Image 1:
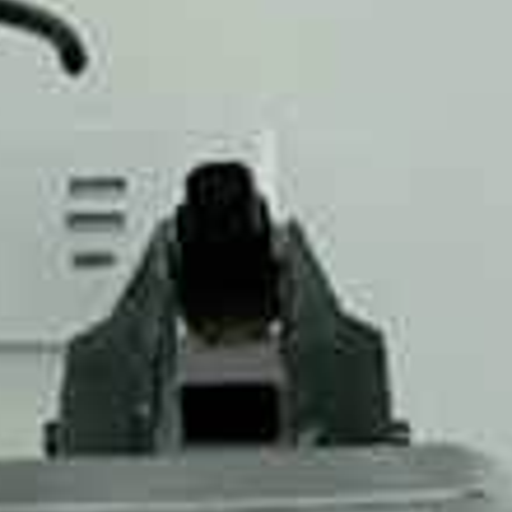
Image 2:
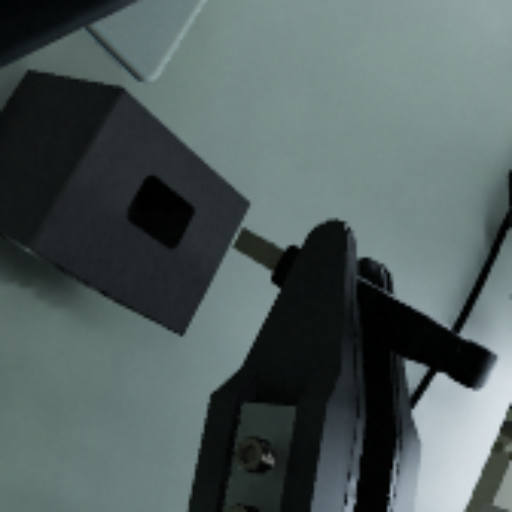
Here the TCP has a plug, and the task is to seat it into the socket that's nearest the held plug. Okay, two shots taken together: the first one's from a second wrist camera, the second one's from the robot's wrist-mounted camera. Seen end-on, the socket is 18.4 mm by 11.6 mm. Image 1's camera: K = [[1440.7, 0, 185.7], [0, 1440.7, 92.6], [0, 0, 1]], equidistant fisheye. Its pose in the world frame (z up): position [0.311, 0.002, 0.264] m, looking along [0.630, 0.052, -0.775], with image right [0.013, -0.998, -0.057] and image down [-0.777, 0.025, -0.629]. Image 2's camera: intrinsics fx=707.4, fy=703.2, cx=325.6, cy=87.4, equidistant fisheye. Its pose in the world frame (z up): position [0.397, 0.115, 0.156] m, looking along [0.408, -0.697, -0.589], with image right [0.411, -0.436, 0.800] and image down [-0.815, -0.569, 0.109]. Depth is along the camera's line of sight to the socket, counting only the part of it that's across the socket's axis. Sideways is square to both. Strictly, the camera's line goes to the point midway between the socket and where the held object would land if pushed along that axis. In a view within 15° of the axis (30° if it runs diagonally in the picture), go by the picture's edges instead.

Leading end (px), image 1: (233, 335)
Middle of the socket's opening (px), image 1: (228, 412)
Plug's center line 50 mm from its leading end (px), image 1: (221, 198)
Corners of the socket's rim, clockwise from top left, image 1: (175, 383), (281, 382), (282, 442), (174, 444)
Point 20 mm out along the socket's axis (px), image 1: (224, 357)
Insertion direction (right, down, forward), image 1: [0.06, 0.63, 0.77]
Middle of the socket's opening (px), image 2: (161, 213)
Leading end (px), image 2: (255, 245)
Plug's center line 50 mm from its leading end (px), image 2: (465, 361)
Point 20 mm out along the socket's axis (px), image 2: (225, 235)
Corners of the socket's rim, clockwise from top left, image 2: (149, 170), (197, 209), (174, 252), (123, 217)
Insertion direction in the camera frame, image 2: [-0.80, -0.11, 0.59]
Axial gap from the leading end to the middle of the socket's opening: 26.7 mm
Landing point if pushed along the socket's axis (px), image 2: (166, 215)
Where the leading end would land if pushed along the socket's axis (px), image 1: (237, 411)
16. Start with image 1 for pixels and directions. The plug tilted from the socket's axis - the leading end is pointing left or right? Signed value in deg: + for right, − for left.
0.6
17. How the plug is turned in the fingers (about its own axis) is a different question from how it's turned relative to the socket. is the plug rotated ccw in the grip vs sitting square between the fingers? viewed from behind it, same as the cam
yes
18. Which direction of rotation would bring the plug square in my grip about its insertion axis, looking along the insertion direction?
Clockwise
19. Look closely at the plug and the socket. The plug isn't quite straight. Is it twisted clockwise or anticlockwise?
anticlockwise
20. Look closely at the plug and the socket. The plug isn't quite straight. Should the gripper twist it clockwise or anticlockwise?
clockwise
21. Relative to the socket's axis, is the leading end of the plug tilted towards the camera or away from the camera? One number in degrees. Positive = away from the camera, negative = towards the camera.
9.4
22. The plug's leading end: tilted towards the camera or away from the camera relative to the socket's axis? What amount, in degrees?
Away, 9.4°
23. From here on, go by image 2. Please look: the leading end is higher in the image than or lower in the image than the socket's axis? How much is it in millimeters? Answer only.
Lower, 0.1 mm
